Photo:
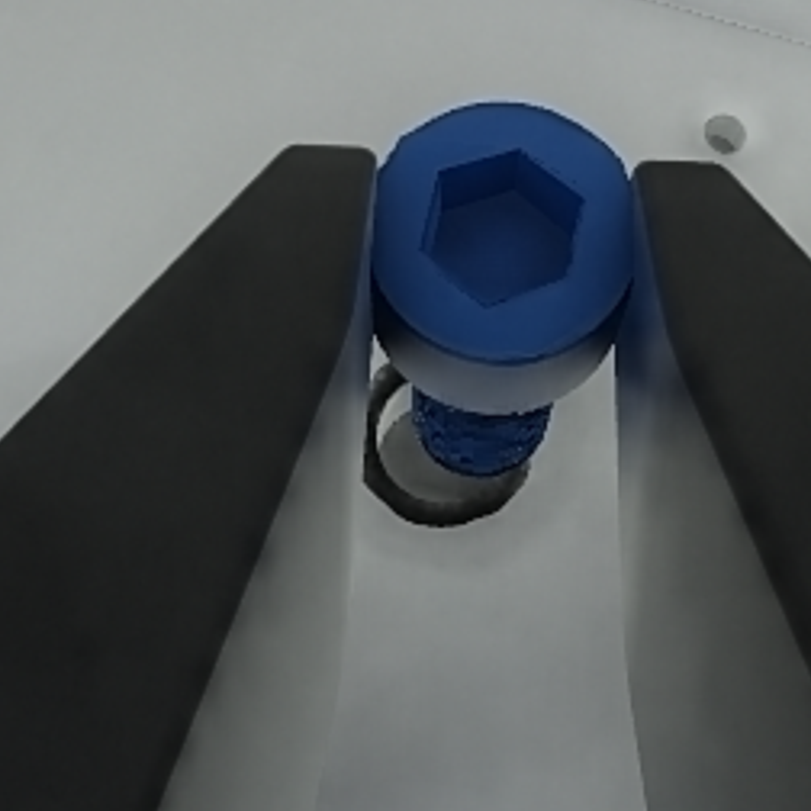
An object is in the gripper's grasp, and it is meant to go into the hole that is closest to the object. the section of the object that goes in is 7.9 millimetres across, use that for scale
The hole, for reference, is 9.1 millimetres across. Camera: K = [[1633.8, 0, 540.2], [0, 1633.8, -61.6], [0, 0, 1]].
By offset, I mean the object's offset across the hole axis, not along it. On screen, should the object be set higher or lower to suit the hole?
higher
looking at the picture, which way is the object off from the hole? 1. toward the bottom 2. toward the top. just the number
1
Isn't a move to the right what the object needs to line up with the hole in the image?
No
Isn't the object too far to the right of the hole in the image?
Yes
